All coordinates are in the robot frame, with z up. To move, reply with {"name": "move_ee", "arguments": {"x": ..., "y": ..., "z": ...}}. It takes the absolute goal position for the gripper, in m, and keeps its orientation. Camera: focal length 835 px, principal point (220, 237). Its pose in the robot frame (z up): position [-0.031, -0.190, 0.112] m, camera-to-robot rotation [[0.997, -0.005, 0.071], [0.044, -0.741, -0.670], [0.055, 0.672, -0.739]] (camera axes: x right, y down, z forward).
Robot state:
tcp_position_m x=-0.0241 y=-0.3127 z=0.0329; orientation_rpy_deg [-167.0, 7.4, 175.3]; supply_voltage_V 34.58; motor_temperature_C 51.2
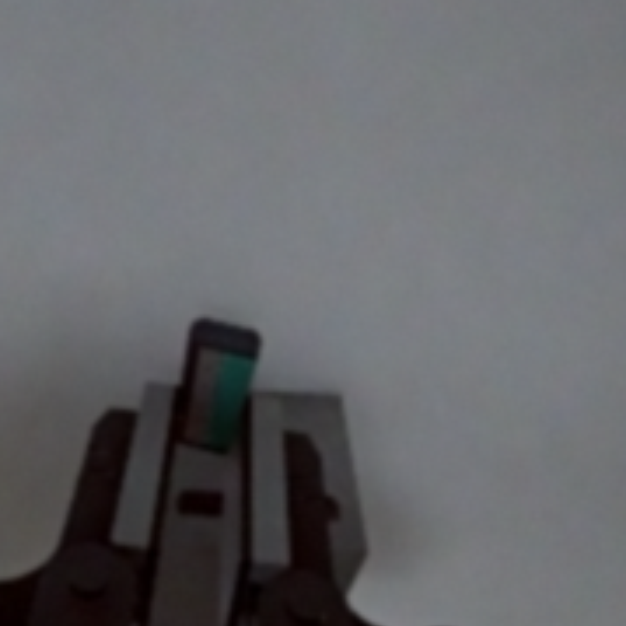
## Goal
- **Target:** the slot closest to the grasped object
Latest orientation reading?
[-167.0, 7.4, 175.3]
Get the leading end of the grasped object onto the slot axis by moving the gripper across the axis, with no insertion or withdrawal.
{"name": "move_ee", "arguments": {"x": -0.0213, "y": -0.3129, "z": 0.0340}}
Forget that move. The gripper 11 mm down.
{"name": "move_ee", "arguments": {"x": -0.0241, "y": -0.3127, "z": 0.0219}}
